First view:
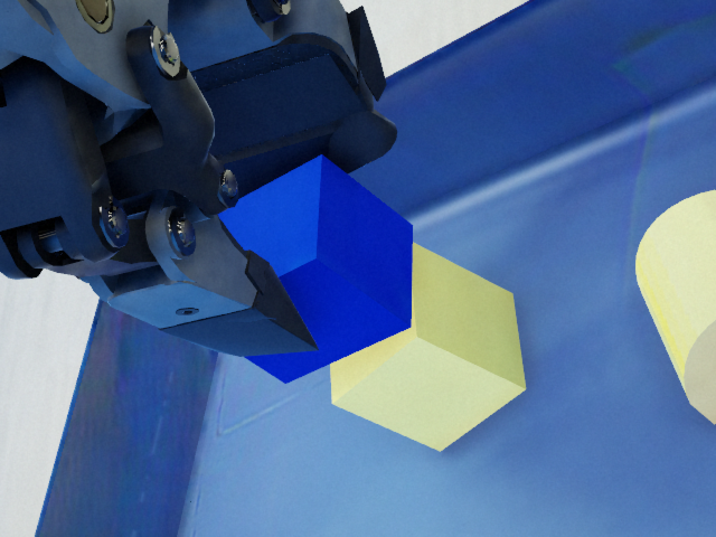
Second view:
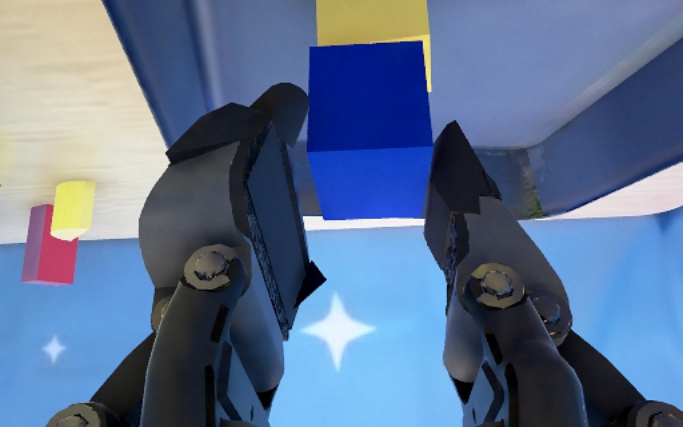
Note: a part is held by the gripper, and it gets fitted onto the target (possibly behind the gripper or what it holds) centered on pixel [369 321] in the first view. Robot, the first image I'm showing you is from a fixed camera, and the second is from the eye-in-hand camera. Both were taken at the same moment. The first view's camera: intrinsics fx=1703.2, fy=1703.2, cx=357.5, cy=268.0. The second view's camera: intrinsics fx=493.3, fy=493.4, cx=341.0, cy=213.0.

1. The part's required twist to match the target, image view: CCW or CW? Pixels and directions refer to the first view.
CCW
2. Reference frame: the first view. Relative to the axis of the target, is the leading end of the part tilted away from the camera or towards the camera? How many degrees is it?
away, 7 degrees
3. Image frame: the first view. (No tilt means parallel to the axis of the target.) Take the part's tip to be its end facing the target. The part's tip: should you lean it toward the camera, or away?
toward
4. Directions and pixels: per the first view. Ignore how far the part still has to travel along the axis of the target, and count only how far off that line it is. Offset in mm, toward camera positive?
-3.8 mm
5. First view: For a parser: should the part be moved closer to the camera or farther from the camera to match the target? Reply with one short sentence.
It should be moved closer to the camera.
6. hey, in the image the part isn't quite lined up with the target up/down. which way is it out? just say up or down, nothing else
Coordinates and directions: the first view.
up
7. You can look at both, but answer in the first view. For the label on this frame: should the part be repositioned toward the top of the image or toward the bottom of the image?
Bottom
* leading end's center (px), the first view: (349, 304)
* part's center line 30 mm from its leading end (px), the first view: (255, 238)
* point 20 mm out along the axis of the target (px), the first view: (296, 285)
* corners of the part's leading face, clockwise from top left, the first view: (292, 284), (412, 225), (411, 327), (285, 384)
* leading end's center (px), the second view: (367, 91)
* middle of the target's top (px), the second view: (379, 73)
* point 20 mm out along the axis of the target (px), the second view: (383, 141)
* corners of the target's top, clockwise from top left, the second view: (317, 49), (430, 34), (431, 92), (338, 103)
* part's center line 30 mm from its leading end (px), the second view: (371, 188)
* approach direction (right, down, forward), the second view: [-0.03, -0.96, 0.27]
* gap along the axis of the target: 4.2 mm
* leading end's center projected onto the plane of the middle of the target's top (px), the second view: (366, 77)
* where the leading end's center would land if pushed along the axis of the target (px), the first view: (364, 312)
